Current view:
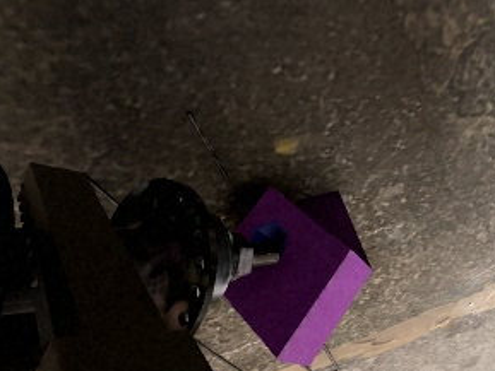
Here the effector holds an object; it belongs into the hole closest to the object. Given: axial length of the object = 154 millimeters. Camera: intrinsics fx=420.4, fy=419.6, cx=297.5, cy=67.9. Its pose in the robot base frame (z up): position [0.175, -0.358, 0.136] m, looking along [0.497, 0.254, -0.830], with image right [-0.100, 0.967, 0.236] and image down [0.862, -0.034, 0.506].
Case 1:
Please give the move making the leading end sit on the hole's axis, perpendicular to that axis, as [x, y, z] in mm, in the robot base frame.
[-0.1, -3.0, -7.5]
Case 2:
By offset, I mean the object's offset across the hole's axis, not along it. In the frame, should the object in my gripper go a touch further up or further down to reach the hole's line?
up
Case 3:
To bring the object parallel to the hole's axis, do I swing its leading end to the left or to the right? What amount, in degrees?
11° left
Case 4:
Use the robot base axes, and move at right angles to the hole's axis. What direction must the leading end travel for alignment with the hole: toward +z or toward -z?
-z
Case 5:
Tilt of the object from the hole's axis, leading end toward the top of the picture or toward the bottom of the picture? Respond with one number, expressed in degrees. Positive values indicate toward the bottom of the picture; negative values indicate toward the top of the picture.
-15
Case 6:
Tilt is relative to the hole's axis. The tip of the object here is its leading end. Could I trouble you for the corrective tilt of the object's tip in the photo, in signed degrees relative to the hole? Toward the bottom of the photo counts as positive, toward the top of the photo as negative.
+15°
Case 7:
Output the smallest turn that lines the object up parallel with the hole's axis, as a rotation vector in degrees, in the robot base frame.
[3, -11, -16]
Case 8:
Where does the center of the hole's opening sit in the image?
[268, 242]
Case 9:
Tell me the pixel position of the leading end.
[272, 253]
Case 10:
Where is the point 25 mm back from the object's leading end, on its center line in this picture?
[226, 257]
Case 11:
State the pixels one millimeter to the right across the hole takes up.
2.4
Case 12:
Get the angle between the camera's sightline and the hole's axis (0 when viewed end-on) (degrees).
30
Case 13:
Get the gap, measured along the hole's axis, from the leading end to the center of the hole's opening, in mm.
7
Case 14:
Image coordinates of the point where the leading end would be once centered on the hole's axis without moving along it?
[260, 236]
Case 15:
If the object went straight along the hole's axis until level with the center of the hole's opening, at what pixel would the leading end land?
[279, 258]
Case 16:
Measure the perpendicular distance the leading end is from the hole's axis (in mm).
8
